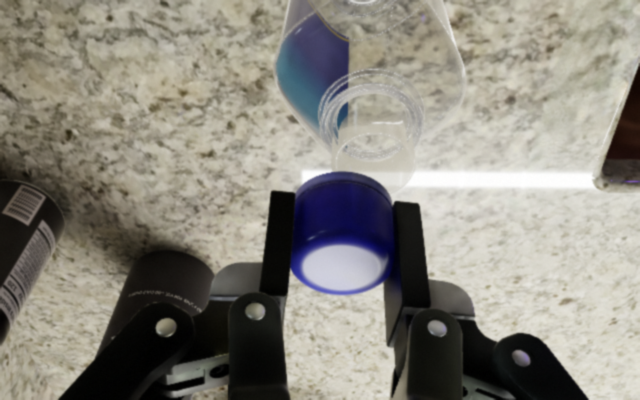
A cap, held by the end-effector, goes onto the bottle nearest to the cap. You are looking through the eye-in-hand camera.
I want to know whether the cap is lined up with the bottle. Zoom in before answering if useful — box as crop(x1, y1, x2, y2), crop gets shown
crop(160, 80, 430, 350)
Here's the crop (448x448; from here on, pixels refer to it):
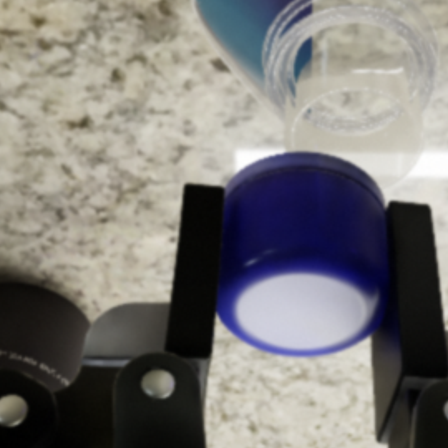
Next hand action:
Tilt the cap's tail end 5° toward the camera, pivoting on its leading end. Shift the cap 9.5 mm right and 11.3 mm toward the camera. Then slide it straight on.
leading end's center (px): (301, 212)
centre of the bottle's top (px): (354, 141)
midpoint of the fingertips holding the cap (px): (301, 230)
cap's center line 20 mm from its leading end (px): (301, 297)
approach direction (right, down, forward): [0.04, -0.65, 0.76]
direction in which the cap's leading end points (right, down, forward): [0.03, -0.71, 0.70]
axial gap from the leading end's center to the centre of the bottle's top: 6.4 mm
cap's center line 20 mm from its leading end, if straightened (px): (300, 291)
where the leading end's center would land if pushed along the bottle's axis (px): (302, 189)
